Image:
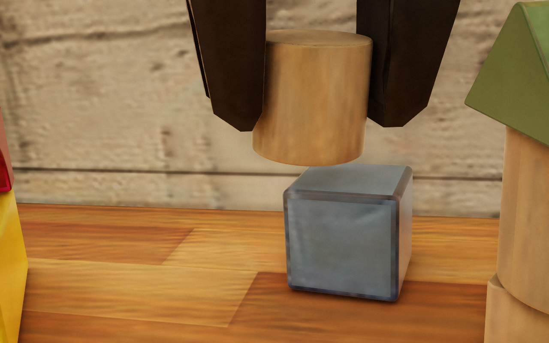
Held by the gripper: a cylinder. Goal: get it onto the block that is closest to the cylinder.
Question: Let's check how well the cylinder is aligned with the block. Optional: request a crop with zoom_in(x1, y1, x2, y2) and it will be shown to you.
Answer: zoom_in(150, 0, 480, 330)
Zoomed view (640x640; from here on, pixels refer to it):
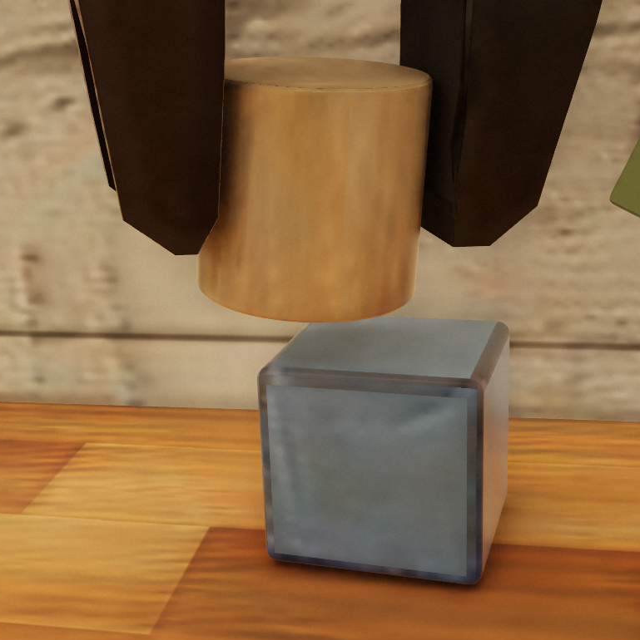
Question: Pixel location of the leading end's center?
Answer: [305, 287]
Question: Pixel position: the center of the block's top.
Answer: [388, 343]
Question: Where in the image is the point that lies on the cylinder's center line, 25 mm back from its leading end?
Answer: [314, 100]
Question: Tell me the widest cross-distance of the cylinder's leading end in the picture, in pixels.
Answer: 217 px
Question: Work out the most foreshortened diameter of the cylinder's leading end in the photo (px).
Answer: 69 px
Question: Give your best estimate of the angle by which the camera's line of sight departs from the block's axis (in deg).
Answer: 72 degrees
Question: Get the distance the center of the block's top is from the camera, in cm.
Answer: 15.9 cm
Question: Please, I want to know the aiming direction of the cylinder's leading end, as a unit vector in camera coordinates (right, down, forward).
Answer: [-0.03, 0.93, 0.36]
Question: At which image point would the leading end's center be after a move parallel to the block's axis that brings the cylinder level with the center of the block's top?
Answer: [307, 356]
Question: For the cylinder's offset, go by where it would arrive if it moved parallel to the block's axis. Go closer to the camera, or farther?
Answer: Farther.
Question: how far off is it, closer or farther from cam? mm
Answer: closer, 4.9 mm
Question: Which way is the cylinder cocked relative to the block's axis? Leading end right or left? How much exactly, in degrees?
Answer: left, 5 degrees
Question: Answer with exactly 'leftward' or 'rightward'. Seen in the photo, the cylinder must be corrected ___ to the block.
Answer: rightward
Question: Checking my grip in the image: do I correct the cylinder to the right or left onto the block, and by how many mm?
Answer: Right, 11.3 mm
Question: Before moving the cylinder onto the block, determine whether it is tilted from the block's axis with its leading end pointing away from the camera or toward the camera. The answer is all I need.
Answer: away
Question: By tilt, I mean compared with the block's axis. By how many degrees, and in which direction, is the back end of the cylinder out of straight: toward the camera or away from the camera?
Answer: 3°, toward the camera
